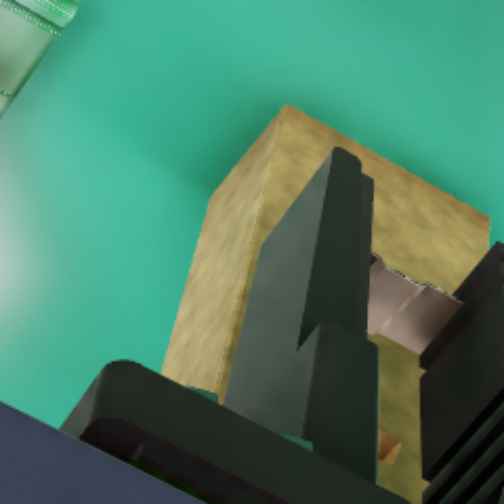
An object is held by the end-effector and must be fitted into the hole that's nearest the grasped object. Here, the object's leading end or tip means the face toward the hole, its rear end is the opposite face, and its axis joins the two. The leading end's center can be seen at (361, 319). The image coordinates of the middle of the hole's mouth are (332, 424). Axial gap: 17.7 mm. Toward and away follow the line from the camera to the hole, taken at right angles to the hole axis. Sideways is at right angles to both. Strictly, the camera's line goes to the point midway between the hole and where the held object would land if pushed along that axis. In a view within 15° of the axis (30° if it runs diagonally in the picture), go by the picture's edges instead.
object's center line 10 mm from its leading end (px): (408, 270)
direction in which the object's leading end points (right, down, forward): [-0.49, 0.64, 0.59]
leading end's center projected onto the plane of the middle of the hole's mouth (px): (285, 398)
